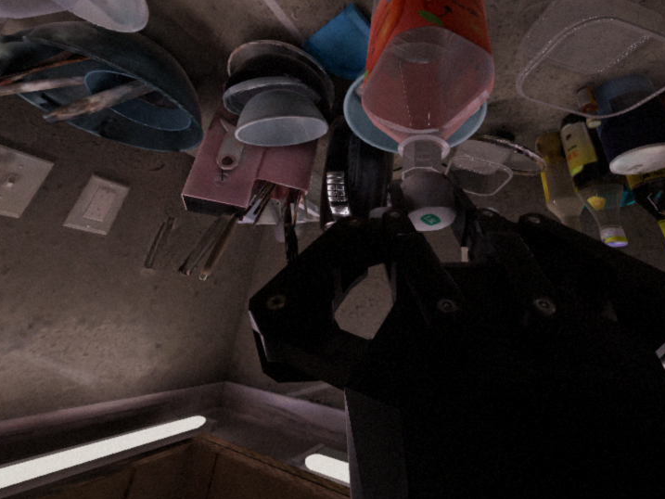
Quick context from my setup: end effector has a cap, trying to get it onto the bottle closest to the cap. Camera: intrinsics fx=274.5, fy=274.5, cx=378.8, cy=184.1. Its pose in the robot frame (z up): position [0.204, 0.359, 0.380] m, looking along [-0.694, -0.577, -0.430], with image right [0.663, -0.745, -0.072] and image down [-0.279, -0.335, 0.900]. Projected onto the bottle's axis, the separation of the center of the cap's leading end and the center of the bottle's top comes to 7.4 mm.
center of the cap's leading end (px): [425, 187]
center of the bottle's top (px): [421, 176]
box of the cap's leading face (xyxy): [399, 171, 451, 201]
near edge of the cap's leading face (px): [424, 171]
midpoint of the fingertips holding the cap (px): [421, 198]
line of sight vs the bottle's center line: 63°
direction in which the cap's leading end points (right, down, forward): [-0.03, -0.81, 0.59]
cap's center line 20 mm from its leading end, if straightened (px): [425, 219]
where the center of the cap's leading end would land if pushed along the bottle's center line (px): [425, 176]
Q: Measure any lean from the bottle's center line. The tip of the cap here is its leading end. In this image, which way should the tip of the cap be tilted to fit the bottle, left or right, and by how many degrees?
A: Right, 7 degrees
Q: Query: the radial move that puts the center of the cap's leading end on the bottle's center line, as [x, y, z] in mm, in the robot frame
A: [-2.1, 1.1, 0.0]
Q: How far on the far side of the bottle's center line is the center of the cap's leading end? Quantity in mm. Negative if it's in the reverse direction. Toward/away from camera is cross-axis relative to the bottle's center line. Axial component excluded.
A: -0.5
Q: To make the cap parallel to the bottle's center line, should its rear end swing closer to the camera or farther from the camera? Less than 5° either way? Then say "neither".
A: farther
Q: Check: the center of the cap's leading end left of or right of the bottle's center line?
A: right
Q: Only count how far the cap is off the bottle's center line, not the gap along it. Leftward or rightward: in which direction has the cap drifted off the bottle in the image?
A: Rightward
